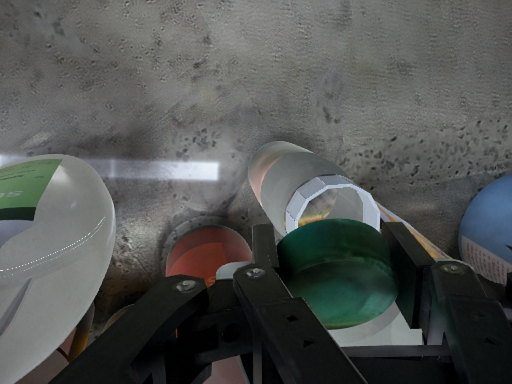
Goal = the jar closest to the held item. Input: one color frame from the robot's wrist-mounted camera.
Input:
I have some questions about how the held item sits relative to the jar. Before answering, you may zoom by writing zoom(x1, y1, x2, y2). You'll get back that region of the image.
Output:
zoom(160, 134, 410, 384)
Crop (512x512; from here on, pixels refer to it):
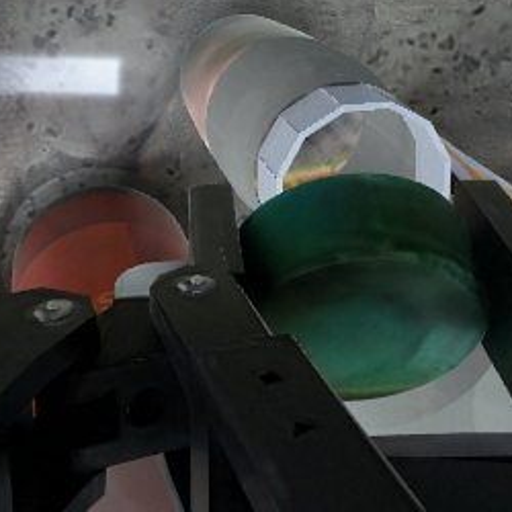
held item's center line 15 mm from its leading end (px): [358, 324]
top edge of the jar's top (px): [369, 101]
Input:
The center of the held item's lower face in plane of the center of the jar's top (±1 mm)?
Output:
no
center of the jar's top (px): [364, 191]
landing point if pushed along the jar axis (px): [311, 212]
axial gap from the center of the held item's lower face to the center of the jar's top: 19 mm
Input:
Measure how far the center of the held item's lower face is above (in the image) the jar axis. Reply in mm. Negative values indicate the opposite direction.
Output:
-4
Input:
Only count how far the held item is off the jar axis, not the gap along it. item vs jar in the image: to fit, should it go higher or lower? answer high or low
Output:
high
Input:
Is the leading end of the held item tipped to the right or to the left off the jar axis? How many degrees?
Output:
right, 8.3°
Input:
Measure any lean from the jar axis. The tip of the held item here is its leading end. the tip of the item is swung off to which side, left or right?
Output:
right
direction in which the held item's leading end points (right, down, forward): [-0.03, -0.67, 0.74]
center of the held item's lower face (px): [345, 252]
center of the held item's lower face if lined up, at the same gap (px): [403, 229]
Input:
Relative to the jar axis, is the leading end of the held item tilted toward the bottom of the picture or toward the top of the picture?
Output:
up
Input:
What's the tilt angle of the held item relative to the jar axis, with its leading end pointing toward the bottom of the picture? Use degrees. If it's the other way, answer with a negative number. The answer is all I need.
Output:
-25.6
